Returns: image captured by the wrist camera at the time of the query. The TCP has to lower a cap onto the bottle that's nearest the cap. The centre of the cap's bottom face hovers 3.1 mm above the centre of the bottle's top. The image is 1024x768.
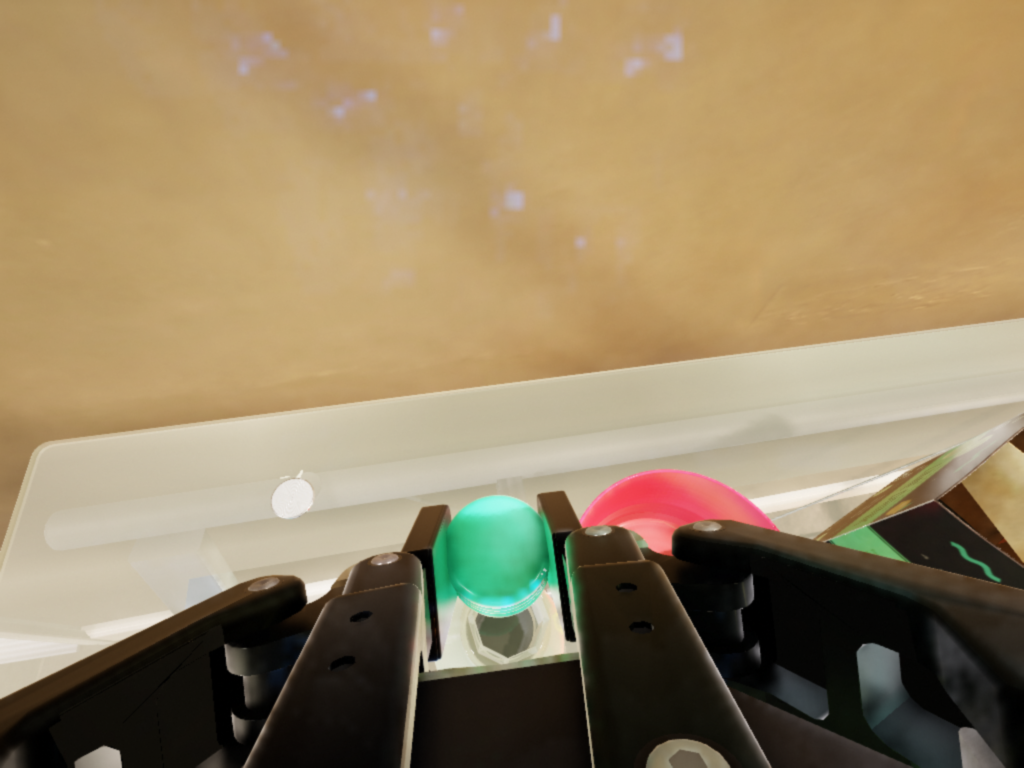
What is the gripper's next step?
Tilt the cap's upper end 5° to the right and 3° toward the bottom of the picture, pivoting on its lower end. Move the cap 2.6 mm to the right and 12.5 mm toward the bottom of the picture. Then slide it straight on.
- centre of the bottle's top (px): (508, 618)
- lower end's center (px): (499, 563)
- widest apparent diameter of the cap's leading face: 103 px
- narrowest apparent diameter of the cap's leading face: 99 px
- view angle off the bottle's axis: 7°
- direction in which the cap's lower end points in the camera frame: [0.03, 0.56, 0.83]
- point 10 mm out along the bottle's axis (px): (511, 613)
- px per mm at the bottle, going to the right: 3.9
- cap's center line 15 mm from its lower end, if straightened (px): (502, 550)
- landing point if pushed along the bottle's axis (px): (499, 566)
